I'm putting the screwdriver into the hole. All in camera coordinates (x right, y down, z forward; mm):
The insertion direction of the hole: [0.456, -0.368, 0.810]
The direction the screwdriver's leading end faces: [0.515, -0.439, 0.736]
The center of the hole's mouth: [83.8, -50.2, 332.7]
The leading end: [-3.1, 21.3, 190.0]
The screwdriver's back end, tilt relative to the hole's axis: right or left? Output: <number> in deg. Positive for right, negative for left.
-4.0
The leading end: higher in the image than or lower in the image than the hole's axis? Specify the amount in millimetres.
6.0 mm lower
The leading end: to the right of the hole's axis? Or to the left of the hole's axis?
left
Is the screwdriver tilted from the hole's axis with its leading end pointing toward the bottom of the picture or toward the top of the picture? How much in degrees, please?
5.4 degrees up
